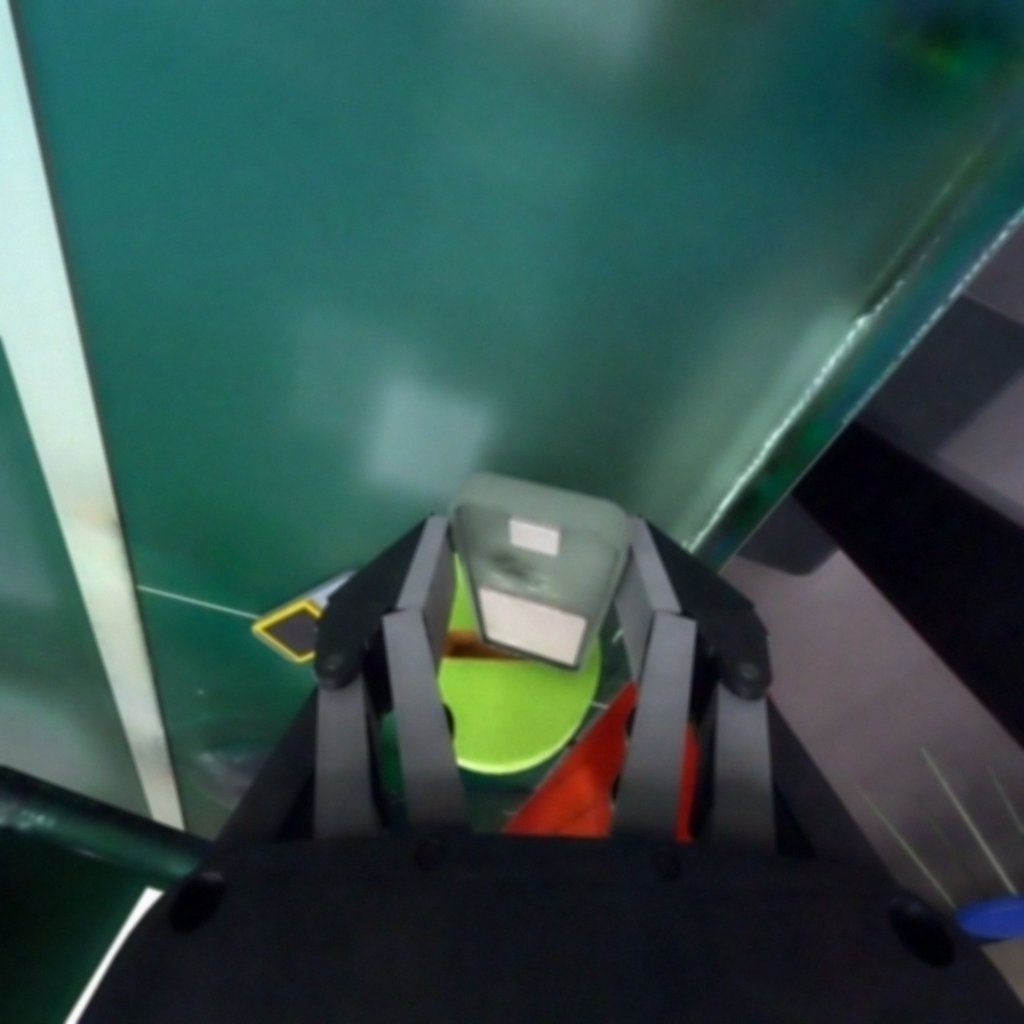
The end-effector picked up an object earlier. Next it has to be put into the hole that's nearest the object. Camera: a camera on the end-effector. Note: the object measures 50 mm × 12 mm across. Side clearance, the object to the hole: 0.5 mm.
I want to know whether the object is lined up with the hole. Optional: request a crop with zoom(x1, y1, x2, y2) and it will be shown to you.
zoom(400, 460, 700, 760)
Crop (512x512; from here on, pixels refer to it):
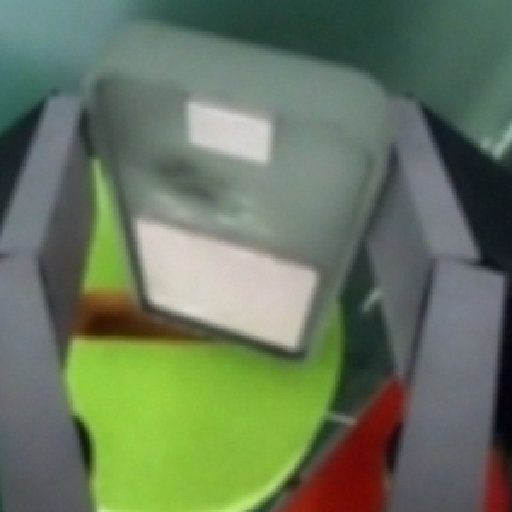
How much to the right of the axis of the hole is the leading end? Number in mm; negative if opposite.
+17.4
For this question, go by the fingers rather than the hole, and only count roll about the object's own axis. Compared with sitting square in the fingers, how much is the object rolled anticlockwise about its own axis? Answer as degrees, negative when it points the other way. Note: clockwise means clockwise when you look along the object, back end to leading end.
-17
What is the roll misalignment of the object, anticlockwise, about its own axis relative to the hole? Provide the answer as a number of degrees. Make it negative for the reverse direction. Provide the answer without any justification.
-16
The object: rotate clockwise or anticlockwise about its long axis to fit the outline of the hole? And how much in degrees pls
anticlockwise, 16°
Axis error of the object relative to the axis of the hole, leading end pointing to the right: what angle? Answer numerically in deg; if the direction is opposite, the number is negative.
0
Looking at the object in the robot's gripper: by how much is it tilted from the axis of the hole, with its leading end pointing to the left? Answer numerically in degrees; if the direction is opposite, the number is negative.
0
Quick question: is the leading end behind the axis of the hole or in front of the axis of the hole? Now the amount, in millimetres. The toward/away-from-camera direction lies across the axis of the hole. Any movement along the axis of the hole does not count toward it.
in front, 3.9 mm
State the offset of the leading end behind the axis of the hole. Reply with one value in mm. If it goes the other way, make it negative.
-3.9
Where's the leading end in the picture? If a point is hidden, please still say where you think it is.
x=226, y=322
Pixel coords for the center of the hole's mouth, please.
x=164, y=317
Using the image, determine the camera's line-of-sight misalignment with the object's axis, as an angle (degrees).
19°
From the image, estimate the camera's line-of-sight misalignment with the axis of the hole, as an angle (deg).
19°
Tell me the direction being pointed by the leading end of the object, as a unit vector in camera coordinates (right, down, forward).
[0.02, 0.60, 0.80]
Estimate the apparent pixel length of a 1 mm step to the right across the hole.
3.5
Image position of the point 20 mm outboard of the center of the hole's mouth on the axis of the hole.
x=160, y=290
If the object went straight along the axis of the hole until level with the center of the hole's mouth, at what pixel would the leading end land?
x=226, y=327
